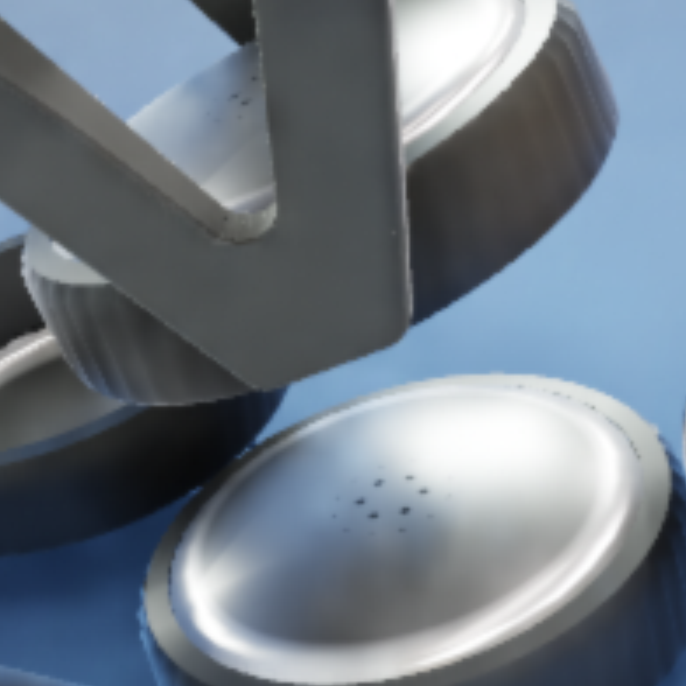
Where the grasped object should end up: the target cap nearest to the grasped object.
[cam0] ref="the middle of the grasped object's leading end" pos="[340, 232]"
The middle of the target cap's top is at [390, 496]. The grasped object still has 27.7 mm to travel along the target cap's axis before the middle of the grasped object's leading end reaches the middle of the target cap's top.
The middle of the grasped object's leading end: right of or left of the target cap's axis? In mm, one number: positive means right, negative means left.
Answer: +3
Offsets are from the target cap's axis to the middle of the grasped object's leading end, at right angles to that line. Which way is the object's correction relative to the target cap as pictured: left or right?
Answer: Left
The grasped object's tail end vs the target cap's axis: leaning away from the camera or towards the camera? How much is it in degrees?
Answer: Away, 5 degrees
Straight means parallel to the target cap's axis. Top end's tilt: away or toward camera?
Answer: away
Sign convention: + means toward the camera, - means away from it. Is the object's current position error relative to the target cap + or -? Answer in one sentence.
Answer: The error is -.
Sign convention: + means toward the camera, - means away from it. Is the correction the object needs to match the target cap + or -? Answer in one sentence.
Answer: The correction is +.
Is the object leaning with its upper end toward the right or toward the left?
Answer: Its upper end is leaning toward the left.
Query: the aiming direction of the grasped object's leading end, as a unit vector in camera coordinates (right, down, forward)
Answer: [0.44, 0.80, 0.41]
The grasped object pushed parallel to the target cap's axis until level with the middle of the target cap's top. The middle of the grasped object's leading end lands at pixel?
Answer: [415, 466]
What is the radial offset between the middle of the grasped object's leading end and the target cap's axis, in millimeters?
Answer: 5 mm
